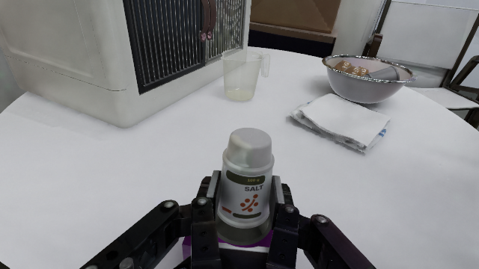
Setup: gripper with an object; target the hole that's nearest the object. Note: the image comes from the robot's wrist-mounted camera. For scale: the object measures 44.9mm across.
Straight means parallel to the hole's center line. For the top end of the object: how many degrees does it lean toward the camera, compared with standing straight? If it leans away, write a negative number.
-7°
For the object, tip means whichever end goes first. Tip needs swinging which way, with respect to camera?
Away from the camera.
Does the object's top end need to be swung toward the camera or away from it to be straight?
The top end needs to be swung toward the camera.
